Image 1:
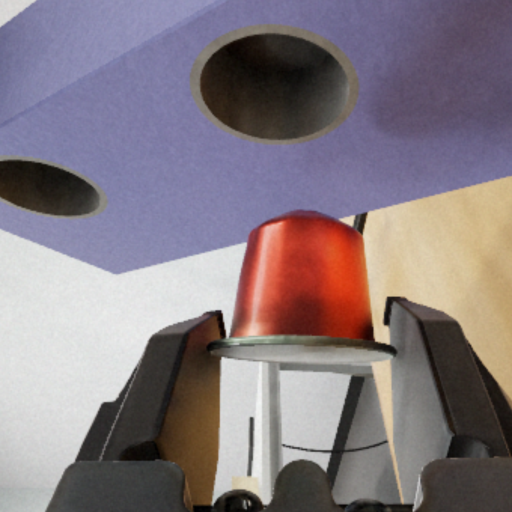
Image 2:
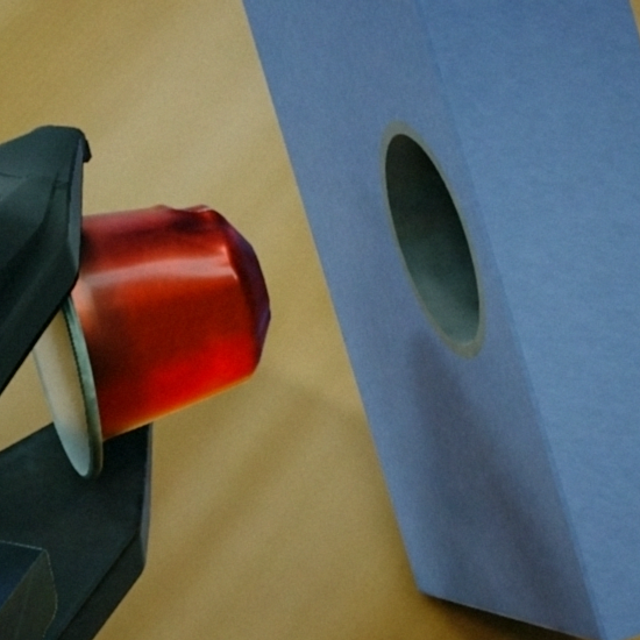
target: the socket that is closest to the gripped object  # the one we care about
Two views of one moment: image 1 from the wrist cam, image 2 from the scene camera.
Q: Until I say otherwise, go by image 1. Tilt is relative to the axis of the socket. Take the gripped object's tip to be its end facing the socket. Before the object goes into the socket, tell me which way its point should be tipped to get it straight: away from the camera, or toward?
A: Away

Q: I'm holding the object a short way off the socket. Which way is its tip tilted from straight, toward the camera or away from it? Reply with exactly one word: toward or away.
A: toward

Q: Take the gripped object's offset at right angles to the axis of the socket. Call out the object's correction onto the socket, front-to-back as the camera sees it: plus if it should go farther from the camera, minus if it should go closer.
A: -11 mm

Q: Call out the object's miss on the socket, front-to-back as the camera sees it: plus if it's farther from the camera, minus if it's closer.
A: +11 mm

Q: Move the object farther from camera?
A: No

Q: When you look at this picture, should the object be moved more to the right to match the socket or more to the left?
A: left

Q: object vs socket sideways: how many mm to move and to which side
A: 6 mm, left

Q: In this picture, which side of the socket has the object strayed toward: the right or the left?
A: It has strayed toward the right.
